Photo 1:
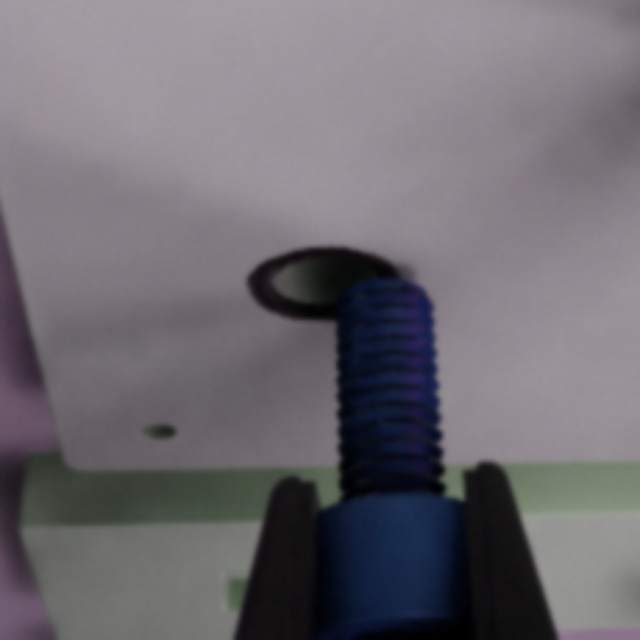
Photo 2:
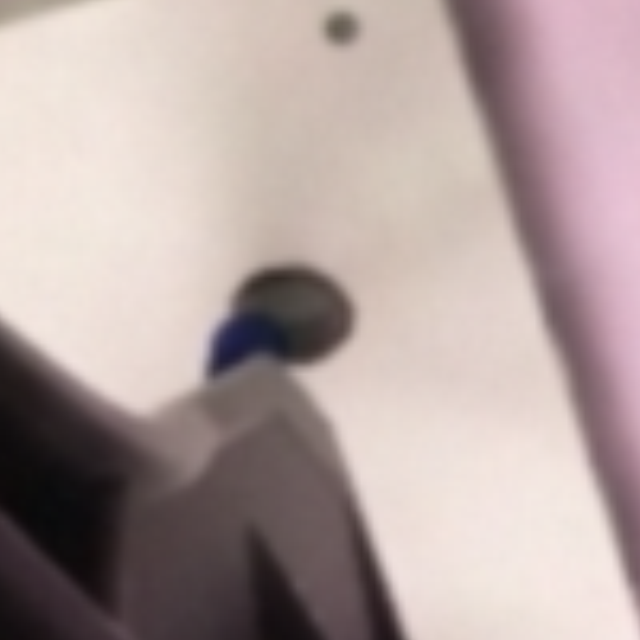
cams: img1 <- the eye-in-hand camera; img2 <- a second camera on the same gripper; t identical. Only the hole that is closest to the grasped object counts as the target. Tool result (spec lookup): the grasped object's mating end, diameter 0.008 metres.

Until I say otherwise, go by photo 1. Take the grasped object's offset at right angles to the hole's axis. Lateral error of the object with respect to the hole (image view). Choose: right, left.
Right
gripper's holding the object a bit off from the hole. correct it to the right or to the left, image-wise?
to the left
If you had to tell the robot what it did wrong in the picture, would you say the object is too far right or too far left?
I'd say it's too far right.
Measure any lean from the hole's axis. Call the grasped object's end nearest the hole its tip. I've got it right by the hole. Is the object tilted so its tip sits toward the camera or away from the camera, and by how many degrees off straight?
Tip toward the camera, 3°
